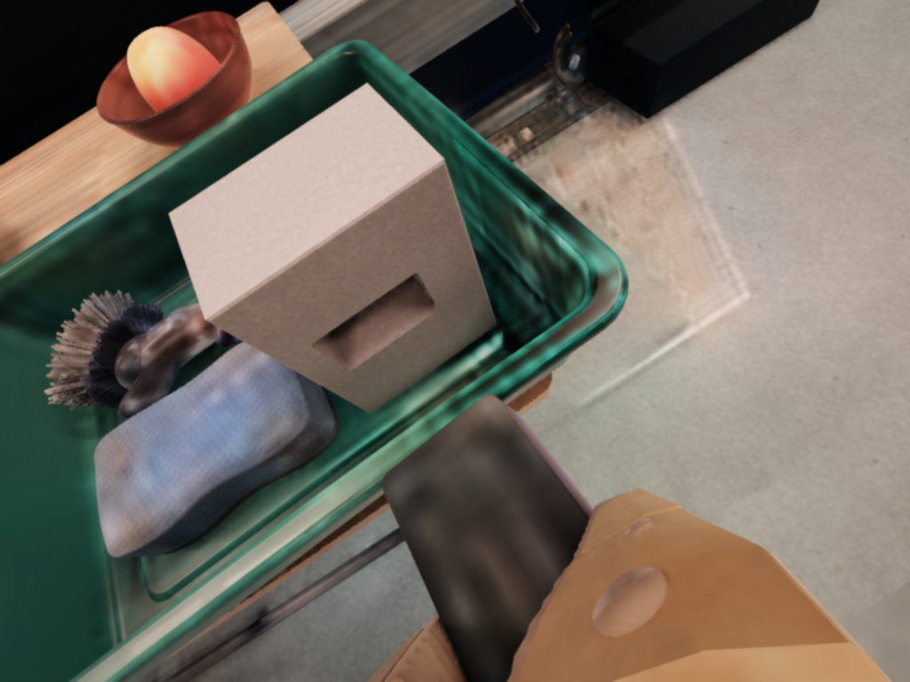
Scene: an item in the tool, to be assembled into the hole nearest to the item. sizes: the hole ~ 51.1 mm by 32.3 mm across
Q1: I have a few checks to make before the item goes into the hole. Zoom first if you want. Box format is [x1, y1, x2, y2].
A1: [170, 212, 640, 682]
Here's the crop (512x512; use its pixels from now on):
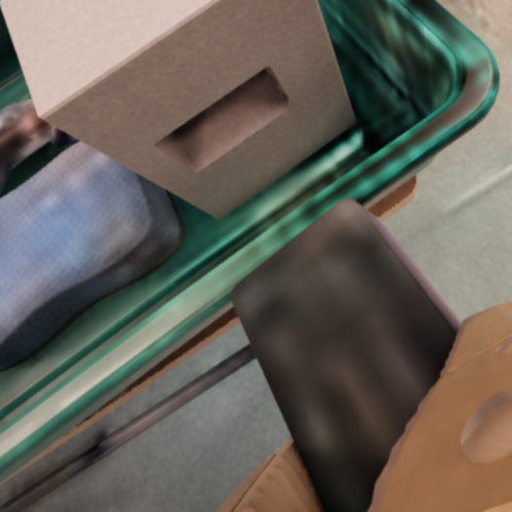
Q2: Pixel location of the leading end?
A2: (307, 251)
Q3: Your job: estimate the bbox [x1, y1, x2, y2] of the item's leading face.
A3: [227, 193, 377, 298]
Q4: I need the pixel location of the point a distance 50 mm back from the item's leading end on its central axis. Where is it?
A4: (395, 399)
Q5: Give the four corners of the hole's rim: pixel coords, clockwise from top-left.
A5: (153, 144), (269, 64), (293, 106), (195, 174)
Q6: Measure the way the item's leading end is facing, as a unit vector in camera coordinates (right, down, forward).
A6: [-0.48, -0.67, 0.57]
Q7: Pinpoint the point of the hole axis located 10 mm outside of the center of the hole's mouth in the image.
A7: (240, 141)
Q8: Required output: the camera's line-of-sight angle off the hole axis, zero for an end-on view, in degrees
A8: 55°
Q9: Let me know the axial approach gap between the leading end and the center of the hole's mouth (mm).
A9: 59.6 mm
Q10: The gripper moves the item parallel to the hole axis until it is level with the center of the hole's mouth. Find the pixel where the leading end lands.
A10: (230, 127)
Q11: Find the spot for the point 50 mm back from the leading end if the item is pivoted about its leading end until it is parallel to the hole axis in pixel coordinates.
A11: (399, 397)
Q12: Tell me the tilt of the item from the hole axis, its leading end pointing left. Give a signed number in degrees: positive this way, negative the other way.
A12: -1
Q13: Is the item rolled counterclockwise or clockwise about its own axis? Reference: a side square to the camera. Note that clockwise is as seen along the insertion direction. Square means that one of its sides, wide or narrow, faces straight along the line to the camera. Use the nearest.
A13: counterclockwise
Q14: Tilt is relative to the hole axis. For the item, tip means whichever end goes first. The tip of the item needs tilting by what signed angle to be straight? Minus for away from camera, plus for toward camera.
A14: +7°
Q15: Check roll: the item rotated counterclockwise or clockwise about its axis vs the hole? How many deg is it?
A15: counterclockwise, 9°
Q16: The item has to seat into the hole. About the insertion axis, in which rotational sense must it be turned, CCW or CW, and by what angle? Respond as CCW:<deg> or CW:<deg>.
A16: CW:9
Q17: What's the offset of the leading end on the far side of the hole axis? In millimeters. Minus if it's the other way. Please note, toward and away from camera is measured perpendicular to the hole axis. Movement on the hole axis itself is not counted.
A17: 2.5
